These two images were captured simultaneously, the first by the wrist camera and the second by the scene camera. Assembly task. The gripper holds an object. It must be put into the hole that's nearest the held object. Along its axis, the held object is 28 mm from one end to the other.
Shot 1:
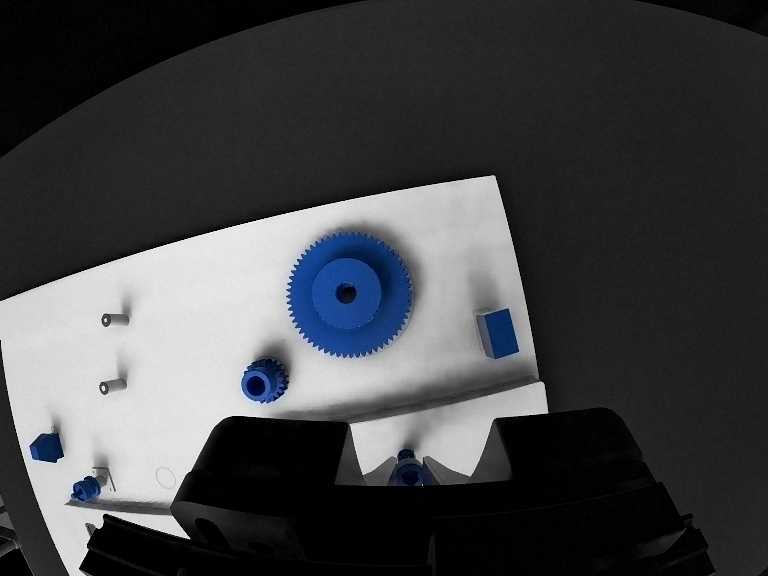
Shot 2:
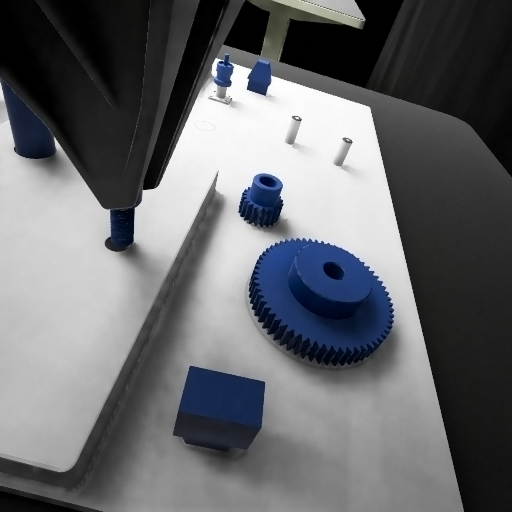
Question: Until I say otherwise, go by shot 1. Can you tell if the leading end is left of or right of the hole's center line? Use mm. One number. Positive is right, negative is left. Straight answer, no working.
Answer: -0.5
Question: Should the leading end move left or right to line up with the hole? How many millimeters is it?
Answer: Right, 0.5 mm
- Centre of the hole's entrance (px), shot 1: (406, 457)
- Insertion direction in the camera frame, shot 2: [-0.24, 0.70, 0.67]
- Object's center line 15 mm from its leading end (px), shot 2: (122, 209)
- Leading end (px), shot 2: (122, 239)
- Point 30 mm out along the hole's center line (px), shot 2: (116, 175)
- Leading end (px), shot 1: (405, 456)
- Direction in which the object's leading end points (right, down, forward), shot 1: [-0.02, 0.11, 0.99]
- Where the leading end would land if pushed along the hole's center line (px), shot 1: (405, 454)
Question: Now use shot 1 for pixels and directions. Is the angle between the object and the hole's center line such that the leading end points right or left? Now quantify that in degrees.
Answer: Left, 1.4°
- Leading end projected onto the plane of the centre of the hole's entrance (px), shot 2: (122, 243)
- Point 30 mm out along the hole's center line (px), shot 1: (410, 482)
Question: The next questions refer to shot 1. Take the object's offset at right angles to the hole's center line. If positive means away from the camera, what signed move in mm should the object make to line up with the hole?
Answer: +1.6 mm
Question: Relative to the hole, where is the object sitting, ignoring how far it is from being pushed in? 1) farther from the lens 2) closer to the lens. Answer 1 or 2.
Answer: 2
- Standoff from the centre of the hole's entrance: 1.9 mm
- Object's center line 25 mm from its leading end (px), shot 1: (409, 474)
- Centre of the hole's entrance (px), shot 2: (117, 243)
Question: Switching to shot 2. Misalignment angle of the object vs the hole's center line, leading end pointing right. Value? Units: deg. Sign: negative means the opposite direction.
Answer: -0.7
